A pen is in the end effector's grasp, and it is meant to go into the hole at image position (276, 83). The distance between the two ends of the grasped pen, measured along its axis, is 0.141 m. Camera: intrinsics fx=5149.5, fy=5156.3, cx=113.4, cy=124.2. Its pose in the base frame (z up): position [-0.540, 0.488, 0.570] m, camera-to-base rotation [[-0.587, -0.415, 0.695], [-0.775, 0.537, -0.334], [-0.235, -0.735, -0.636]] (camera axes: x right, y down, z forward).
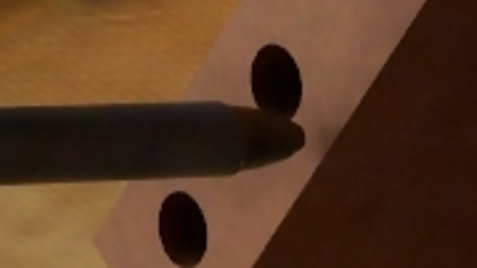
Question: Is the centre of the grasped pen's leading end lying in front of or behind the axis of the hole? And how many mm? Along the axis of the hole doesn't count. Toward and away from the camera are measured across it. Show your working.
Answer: Leading end at [300, 136], hole at [276, 83]
Gap along the axis ≈ 2.9 mm
Pushed straight in, it lands at [317, 135]
Its miss has a component of 36.4 px toward the viewer
Scale that way ≈ 4.94 px/mm
Offset = 36.4 / 4.94 = 7.4 mm
So: in front, 7.4 mm
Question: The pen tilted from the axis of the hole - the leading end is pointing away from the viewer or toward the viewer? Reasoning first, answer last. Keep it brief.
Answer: If it were straight, the pen would be seen about 50° from end-on
It's seen about 53° from end-on
Its rear end leans 53 - 50 = 3° away from the viewer, so its leading end points toward the viewer
So: toward
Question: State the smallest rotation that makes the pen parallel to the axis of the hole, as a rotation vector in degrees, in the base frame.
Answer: [-1, -2, 3]
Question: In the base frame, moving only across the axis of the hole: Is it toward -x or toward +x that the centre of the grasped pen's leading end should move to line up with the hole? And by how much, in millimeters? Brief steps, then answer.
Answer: Move toward the bottom of the picture ≈ -7.2 mm, along [-0.47, 0.46, -0.75]
Move away from the viewer ≈ 7.4 mm, along [0.88, 0.24, -0.40]
x: -7.2 × -0.47 + 7.4 × 0.88 = 9.9 mm
So: +x, 9.9 mm
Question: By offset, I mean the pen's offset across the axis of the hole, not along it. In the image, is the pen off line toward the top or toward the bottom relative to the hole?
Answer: Toward the bottom
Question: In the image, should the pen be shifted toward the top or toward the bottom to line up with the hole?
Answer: Toward the top
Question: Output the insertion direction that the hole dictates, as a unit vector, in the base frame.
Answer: [0.00, -0.85, -0.52]
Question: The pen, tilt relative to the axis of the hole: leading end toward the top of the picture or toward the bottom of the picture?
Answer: down
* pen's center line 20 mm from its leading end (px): [175, 141]
